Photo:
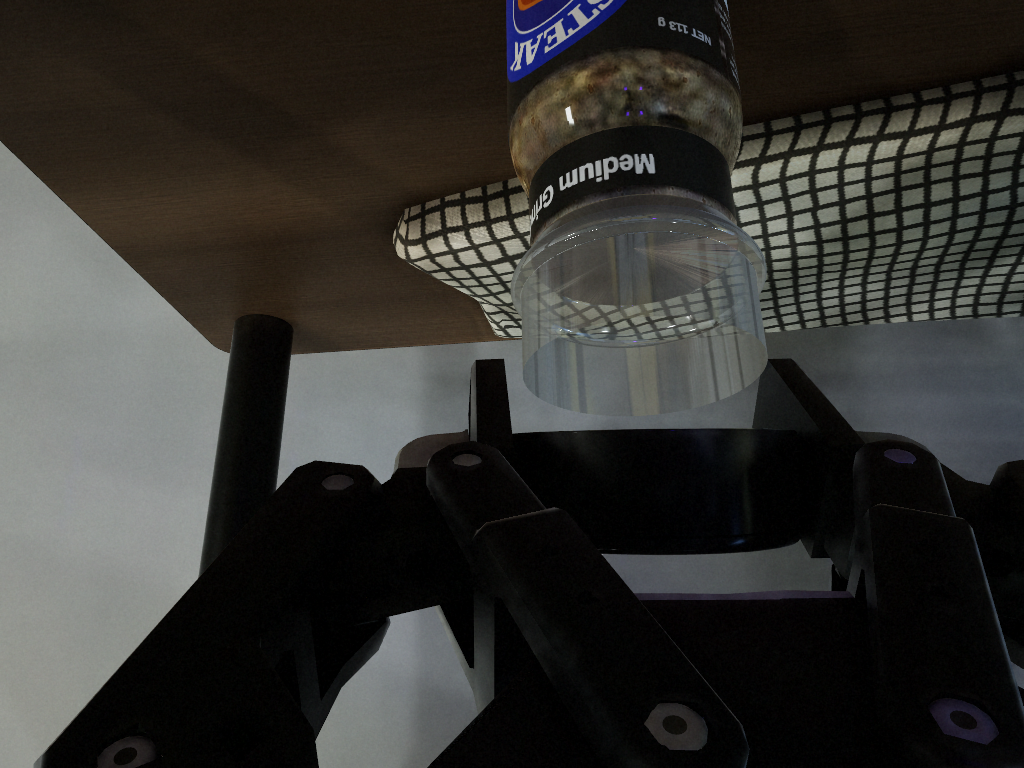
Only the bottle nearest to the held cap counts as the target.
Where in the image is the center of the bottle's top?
x=636, y=296
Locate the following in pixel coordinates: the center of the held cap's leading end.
x=647, y=433
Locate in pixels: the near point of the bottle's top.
x=631, y=225
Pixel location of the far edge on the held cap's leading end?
x=649, y=436
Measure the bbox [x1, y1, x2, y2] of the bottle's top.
[510, 224, 766, 351]
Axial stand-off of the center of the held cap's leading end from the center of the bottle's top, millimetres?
32.3 mm
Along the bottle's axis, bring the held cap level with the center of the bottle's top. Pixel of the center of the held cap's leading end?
x=634, y=279
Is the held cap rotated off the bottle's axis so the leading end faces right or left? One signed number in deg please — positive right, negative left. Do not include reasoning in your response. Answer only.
3.1
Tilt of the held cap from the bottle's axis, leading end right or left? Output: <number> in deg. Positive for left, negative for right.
-3.1
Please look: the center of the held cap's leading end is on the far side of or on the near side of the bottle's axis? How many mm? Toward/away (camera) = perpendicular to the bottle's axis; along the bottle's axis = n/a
6.8 mm to the near side
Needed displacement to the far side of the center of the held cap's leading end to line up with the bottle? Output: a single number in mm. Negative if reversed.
6.8
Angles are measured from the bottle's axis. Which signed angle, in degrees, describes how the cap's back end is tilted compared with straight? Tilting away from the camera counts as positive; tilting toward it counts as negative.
+18.0°
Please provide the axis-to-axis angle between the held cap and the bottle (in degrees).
18.3
